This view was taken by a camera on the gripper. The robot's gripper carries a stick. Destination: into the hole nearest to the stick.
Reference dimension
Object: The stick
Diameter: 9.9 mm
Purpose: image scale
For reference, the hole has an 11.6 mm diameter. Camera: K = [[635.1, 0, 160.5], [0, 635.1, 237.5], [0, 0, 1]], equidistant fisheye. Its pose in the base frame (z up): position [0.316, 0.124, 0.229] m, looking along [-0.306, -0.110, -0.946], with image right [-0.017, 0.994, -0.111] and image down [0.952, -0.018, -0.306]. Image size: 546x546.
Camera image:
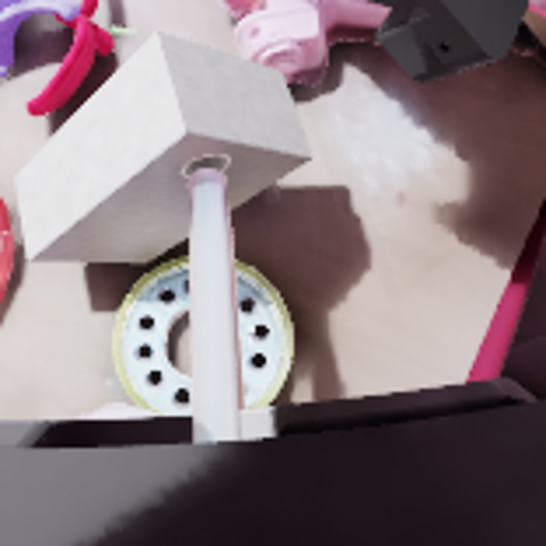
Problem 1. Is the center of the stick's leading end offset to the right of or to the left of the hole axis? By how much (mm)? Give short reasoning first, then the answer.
Leading end at (207, 183), hole at (206, 166)
Gap along the axis ≈ 2.7 mm
Pushed straight in, it lands at (205, 173)
Its miss has a component of 2.8 px to the left
Scale that way ≈ 3.94 px/mm
Offset = 2.8 / 3.94 = 0.7 mm
Answer: Left, 0.7 mm

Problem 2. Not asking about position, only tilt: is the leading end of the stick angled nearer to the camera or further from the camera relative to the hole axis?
Further

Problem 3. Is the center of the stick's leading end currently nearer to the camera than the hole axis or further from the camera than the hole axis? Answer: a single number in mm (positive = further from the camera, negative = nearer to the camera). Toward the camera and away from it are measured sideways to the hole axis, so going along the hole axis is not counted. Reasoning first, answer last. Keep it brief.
Leading end at (207, 183), hole at (206, 166)
Gap along the axis ≈ 2.7 mm
Pushed straight in, it lands at (205, 173)
Its miss has a component of 6.0 px further from the camera
Scale that way ≈ 1.59 px/mm
Offset = 6.0 / 1.59 = 3.8 mm
Answer: 3.8

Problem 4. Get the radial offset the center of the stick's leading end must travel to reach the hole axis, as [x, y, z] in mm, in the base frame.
[-0.1, 0.4, 3.8]

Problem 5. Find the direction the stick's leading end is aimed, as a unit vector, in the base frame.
[-0.89, -0.05, -0.45]

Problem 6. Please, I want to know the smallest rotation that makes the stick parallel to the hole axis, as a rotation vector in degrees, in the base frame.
[-7, 26, 10]

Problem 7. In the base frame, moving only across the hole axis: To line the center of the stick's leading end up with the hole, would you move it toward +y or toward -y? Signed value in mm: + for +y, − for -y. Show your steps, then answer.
Move to the right ≈ 0.7 mm, along [-0.24, 0.97, 0.07]
Move further from the camera ≈ -3.8 mm, along [-0.02, 0.07, -1.00]
y: 0.7 × 0.97 + -3.8 × 0.07 = 0.4 mm
Answer: 0.4

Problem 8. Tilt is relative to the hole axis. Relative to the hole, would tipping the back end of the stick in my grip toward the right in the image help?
Yes
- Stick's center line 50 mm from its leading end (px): (215, 344)
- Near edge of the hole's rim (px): (203, 157)
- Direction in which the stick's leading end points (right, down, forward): [0.02, -0.71, 0.70]
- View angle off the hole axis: 66°
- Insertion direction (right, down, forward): [-0.23, -0.92, 0.32]
